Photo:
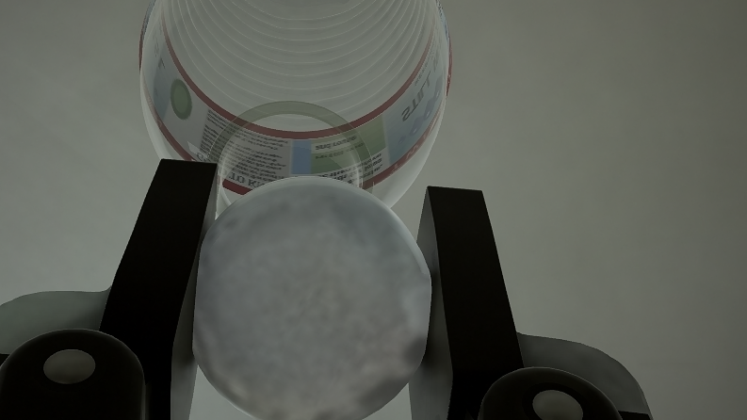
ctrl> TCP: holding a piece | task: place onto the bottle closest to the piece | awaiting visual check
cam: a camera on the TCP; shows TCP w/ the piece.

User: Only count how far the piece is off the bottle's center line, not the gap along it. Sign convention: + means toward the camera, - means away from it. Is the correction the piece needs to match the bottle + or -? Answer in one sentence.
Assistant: The correction is -.
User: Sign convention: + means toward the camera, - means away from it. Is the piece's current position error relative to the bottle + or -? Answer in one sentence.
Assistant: The error is +.
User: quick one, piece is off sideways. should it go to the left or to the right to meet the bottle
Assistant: to the left
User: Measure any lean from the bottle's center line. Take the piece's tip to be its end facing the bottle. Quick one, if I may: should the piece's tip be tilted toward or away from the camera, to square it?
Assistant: Toward
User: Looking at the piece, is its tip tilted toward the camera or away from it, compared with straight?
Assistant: away
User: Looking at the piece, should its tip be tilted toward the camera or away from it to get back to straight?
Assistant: toward
